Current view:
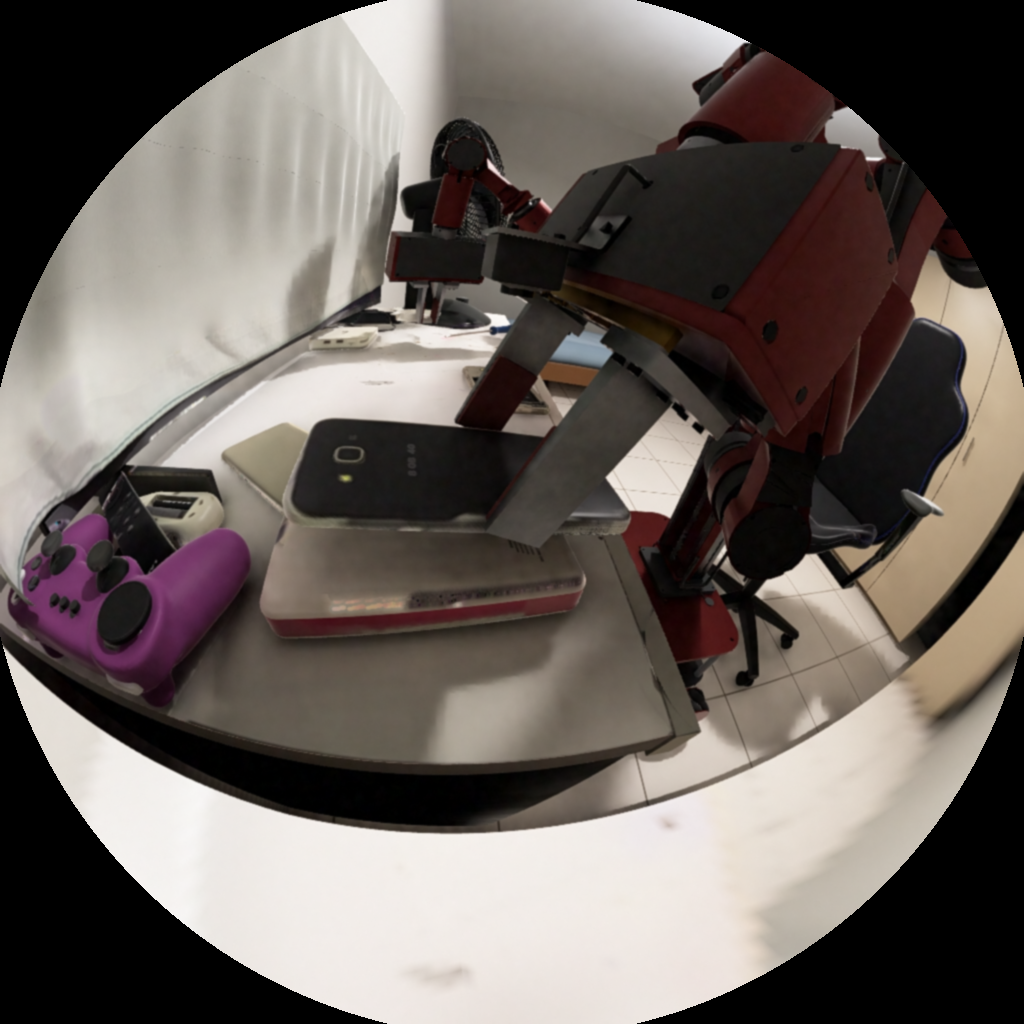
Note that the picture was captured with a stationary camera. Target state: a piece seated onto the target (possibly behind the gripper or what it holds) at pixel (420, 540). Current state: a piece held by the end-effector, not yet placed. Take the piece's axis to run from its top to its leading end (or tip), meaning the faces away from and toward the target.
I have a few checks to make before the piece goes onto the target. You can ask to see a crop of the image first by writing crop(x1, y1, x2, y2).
crop(220, 250, 800, 830)
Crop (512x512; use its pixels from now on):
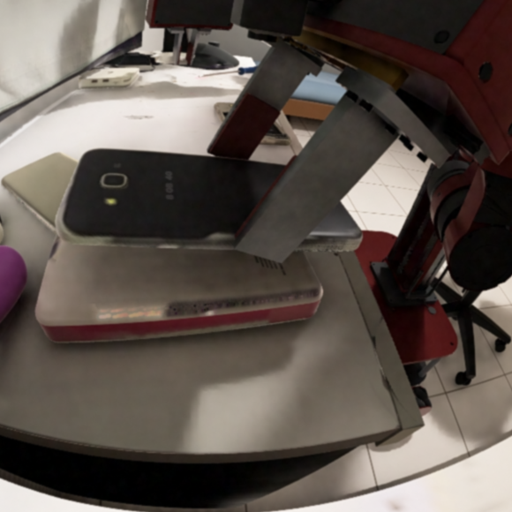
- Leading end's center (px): [214, 201]
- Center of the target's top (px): [176, 256]
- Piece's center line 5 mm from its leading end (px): [216, 193]
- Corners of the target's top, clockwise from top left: [59, 225], [282, 214], [322, 288], [35, 311]
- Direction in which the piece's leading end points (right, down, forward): [-0.25, 0.76, 0.59]
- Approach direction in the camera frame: [-0.15, 0.78, 0.61]
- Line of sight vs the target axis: 47 degrees
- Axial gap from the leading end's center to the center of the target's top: 32.0 mm
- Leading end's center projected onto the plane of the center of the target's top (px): [210, 249]

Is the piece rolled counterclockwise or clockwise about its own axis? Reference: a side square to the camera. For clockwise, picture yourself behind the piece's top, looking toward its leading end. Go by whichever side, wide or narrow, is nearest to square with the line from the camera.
Counterclockwise

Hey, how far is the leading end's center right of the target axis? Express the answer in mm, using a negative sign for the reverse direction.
18.9

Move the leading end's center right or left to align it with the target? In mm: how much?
Left, 18.9 mm

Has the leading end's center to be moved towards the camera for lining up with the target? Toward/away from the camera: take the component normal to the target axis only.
Yes

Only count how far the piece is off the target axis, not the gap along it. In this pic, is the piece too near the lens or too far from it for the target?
Too far

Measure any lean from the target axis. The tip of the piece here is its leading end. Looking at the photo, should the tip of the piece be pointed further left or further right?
It should be pointed further right.

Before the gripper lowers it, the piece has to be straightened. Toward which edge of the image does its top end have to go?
Left

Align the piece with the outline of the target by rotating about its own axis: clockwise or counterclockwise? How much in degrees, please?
Counterclockwise, 1 degree

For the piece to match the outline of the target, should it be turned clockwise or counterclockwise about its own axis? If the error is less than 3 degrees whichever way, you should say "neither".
neither
